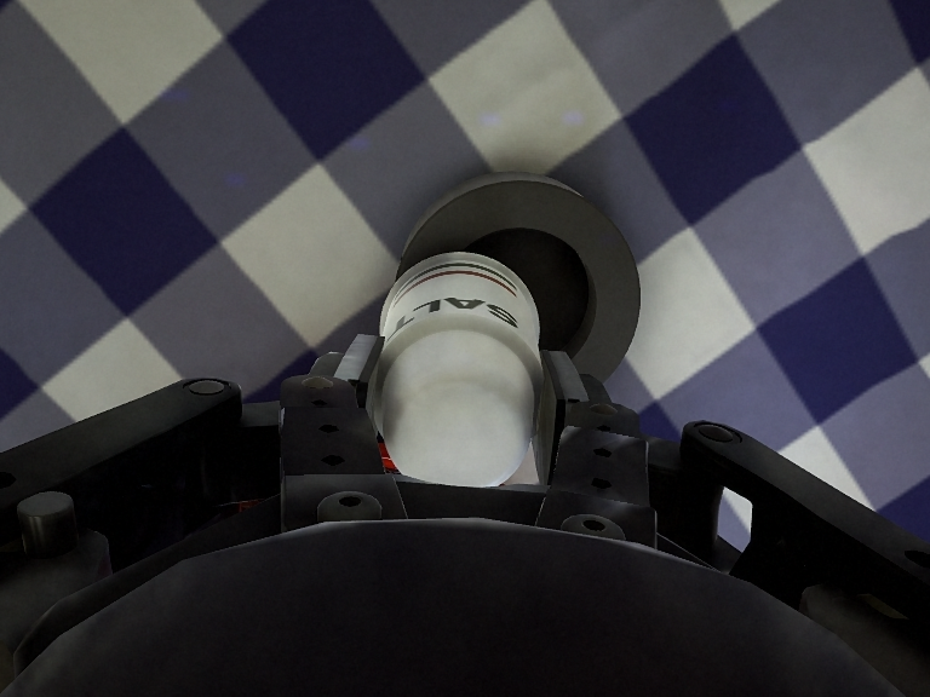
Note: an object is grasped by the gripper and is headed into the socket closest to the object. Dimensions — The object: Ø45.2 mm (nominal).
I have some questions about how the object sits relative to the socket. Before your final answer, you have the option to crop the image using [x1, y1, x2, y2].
[220, 140, 630, 550]
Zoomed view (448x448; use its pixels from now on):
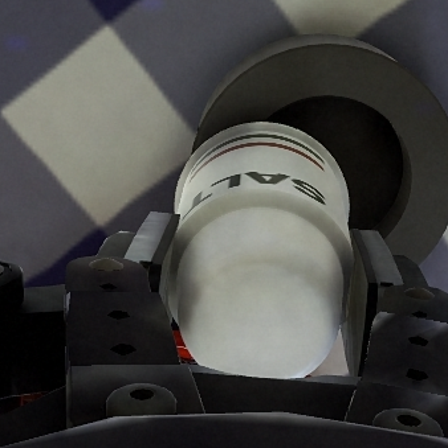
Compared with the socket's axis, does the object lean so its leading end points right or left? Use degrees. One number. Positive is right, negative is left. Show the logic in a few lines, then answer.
Leading end at [261, 206]
50 mm back along its center line: [259, 279]
If it were straight, that would be at [266, 279]
The difference has a component of 6.2 px left
At about 4.93 px/mm, that's 6.2 / 4.93 = 1.3 mm
Its tail end leans asin(1.3 / 50) = 1° that way, so its leading end points right
=> +1
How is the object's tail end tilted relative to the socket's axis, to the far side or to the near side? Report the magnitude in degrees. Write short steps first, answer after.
If it were straight, the object would be seen about 17° from end-on
It's seen about 17° from end-on
Its tail end leans 17 - 17 = 0°
=> 0 degrees
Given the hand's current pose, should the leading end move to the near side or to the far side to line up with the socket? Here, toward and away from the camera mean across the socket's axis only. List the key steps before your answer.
Leading end at [261, 206], socket at [324, 182]
Gap along the axis ≈ 3.2 mm
Pushed straight in, it lands at [261, 202]
Its miss has a component of 7.7 px to the far side
Scale that way ≈ 3.61 px/mm
Offset = 7.7 / 3.61 = 2.1 mm
=> Near side
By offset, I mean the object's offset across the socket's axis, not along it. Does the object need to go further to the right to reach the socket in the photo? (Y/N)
Y
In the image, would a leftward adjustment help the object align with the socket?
No
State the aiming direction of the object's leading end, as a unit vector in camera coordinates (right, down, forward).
[0.00, -0.32, 0.95]
